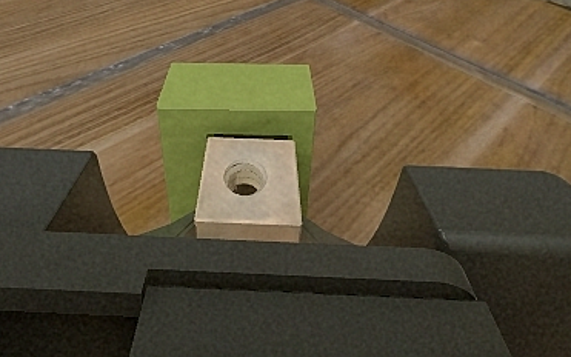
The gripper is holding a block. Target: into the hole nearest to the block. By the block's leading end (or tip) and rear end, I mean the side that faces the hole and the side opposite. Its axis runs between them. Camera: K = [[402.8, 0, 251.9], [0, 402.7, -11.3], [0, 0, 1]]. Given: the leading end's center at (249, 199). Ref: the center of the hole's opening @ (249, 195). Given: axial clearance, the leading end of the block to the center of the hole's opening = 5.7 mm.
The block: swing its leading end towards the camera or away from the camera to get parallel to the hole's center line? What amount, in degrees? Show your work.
If it were straight, the block would be seen about 52° from end-on
It's seen about 53° from end-on
Its rear end leans 53 - 52 = 1° away from the camera, so its leading end points towards the camera
Answer: away, 1 deg

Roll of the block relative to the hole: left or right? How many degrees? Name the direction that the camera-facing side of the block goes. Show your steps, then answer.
Across its leading end, its midline runs from (209, 197) to (288, 200)
Matched to the hole, that would run from (209, 198) to (288, 199)
So it's rolled about 2° right
Answer: right, 2 deg

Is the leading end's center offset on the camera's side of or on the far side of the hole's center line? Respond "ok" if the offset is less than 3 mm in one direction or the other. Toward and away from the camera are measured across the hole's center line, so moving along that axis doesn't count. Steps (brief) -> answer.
Leading end at (249, 199), hole at (249, 195)
Gap along the axis ≈ 5.7 mm
Pushed straight in, it lands at (249, 185)
Its miss has a component of 10.1 px towards the camera
Scale that way ≈ 1.82 px/mm
Offset = 10.1 / 1.82 = 5.5 mm
Answer: camera's side

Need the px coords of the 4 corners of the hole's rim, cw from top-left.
(206, 133), (293, 135), (286, 248), (213, 246)

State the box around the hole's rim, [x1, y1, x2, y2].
[206, 133, 293, 248]

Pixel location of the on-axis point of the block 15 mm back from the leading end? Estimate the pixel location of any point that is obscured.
(247, 239)

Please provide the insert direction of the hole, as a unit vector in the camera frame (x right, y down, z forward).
[0.03, -0.41, 0.91]

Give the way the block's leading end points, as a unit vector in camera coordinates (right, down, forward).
[0.02, -0.43, 0.90]

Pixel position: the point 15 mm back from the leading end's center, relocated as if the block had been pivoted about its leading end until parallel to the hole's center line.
(247, 238)
